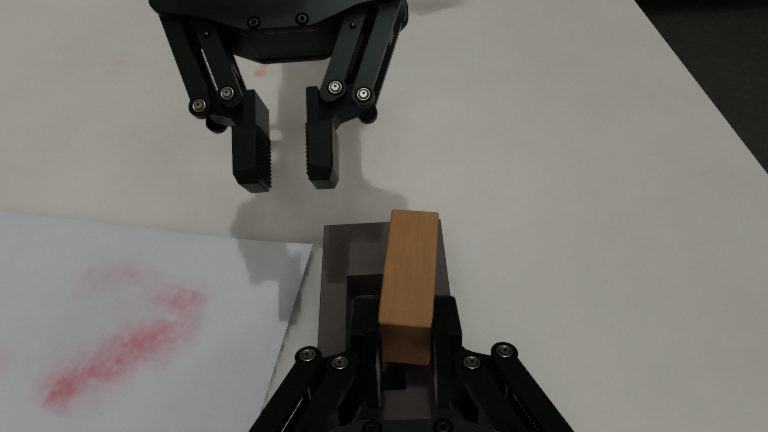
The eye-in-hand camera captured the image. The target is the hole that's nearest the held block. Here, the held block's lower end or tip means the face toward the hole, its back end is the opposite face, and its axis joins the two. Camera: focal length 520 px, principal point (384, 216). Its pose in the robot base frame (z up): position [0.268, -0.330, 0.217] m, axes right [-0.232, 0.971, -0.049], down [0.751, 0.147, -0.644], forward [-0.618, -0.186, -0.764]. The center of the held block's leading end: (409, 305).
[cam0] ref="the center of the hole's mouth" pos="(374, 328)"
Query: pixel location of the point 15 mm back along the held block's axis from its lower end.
(409, 285)
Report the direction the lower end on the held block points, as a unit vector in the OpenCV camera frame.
[0.03, 0.61, 0.79]
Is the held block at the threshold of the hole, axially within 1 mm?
no
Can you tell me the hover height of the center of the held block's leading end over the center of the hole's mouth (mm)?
13.3
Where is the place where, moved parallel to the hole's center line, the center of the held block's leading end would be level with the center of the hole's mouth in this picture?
(409, 323)
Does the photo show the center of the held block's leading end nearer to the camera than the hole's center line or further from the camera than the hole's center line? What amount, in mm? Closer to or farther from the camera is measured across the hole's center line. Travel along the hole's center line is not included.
0.8 mm further
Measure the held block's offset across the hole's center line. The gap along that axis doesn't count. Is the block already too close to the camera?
No
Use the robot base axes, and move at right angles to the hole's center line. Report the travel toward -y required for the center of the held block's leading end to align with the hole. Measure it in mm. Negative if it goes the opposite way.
13.2
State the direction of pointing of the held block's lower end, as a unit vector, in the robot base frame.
[-0.04, -0.03, -1.00]
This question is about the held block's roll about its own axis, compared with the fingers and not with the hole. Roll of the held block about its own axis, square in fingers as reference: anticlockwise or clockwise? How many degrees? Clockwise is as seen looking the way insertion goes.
6° clockwise
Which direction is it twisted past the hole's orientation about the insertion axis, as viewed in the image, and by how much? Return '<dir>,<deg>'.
clockwise,8
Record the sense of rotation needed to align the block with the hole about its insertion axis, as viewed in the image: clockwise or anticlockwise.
anticlockwise
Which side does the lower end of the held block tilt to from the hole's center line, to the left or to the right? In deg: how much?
1° left
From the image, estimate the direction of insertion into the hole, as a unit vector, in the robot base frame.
[0.00, 0.00, -1.00]
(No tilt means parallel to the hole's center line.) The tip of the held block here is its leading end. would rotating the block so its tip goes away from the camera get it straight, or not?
no
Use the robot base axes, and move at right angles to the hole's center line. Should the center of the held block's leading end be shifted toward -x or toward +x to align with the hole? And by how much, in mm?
4.9 mm +x
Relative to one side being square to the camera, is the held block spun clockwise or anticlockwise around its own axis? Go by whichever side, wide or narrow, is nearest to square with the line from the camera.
clockwise
